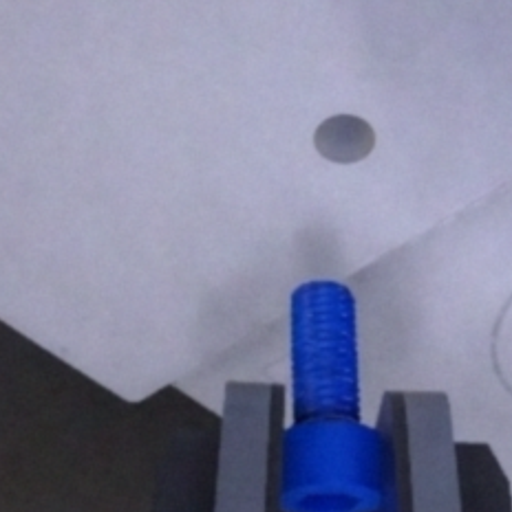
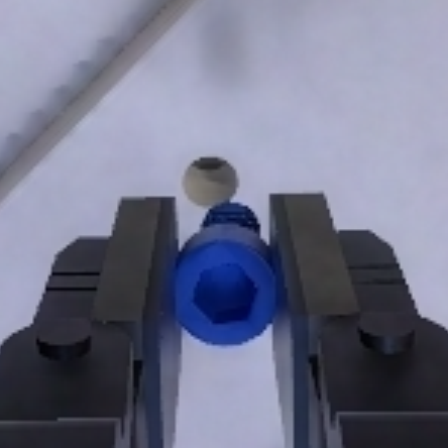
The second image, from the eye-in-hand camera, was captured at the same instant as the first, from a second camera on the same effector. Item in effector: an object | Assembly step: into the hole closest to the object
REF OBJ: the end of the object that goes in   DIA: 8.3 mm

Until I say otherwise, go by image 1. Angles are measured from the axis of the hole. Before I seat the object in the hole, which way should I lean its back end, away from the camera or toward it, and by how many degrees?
Toward the camera, by 13 degrees.
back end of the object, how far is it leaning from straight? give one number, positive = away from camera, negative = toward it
+13°
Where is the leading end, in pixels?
(322, 297)
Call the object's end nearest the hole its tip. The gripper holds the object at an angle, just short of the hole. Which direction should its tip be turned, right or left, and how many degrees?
Right, 3 degrees
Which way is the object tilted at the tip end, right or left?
Left
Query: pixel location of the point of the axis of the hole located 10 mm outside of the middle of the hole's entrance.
(344, 180)
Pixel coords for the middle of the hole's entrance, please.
(344, 140)
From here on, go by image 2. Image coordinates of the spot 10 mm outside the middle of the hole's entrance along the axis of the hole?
(211, 211)
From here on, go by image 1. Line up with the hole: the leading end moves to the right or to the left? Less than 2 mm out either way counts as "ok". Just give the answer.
right
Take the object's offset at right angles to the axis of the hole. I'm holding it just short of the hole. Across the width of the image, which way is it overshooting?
To the left.
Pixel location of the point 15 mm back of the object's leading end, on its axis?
(326, 400)
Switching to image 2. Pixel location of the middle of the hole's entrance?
(210, 182)
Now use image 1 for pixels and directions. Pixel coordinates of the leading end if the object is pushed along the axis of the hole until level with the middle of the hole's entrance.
(325, 170)
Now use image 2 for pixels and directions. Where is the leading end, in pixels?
(230, 229)
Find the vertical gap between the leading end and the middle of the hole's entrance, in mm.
27.5 mm
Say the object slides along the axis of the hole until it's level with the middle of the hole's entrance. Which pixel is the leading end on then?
(223, 148)
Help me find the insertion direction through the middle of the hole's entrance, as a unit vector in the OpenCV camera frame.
[0.00, -0.28, 0.96]
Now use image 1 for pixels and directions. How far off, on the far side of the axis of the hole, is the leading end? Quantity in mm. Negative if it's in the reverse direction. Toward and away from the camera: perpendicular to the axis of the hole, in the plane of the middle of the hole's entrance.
5.8
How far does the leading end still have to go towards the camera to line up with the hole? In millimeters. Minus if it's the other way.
5.8
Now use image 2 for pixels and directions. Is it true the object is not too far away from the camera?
Yes
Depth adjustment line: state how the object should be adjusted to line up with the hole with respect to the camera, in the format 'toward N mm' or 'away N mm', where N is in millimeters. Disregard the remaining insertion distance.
away 5.9 mm
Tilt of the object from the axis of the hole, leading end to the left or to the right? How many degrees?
right, 3°
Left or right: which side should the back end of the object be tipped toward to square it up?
Right
